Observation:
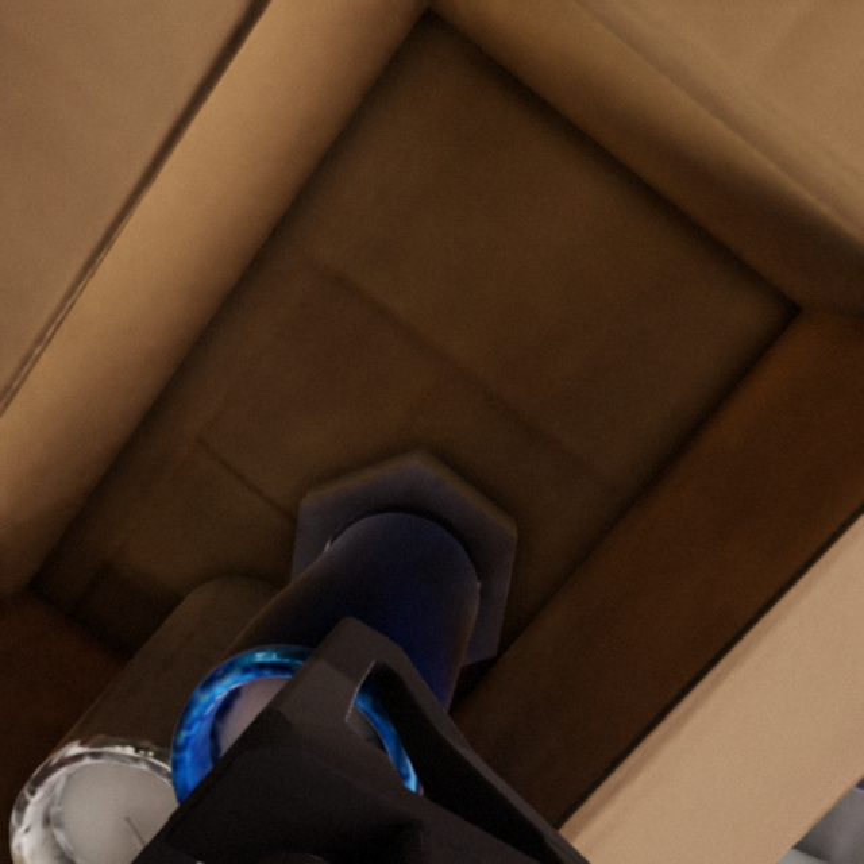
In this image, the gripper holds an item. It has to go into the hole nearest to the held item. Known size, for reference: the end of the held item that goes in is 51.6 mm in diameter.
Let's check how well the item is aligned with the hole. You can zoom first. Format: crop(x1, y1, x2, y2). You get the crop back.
crop(230, 450, 550, 770)
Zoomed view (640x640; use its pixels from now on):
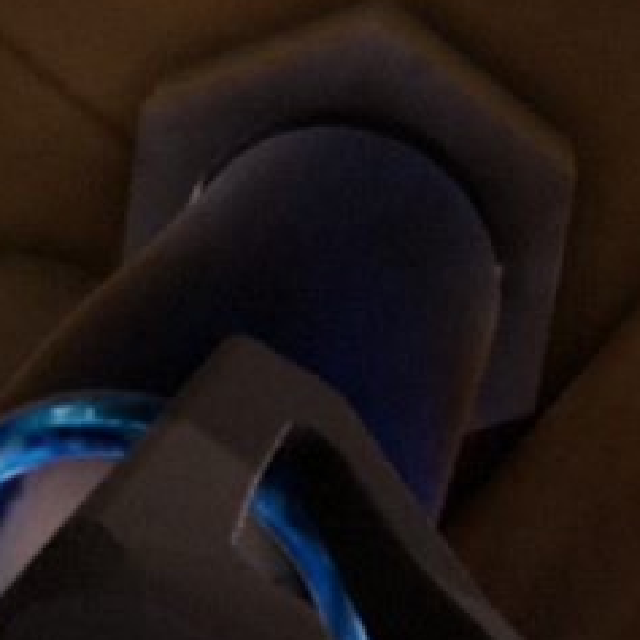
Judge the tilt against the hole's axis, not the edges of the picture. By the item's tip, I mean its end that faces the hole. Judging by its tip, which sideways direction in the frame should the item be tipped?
Left
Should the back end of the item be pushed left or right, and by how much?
Right, 6°
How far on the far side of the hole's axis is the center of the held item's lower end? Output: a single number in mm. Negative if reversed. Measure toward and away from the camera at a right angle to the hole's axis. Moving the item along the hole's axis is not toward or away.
-0.7
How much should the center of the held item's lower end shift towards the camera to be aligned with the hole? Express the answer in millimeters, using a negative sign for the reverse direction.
-0.7
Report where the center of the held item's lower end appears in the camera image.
(341, 278)
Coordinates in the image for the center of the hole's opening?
(339, 262)
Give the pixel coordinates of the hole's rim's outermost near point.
(380, 113)
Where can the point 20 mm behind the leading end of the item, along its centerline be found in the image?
(314, 325)
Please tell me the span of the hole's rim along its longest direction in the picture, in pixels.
323 px
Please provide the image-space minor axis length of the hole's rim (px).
300 px
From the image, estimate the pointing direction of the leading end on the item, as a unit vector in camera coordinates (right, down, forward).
[0.16, -0.17, 0.97]
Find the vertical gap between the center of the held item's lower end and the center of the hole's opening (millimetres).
7.6 mm
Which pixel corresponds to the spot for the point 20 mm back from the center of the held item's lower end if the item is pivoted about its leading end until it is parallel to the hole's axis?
(326, 330)
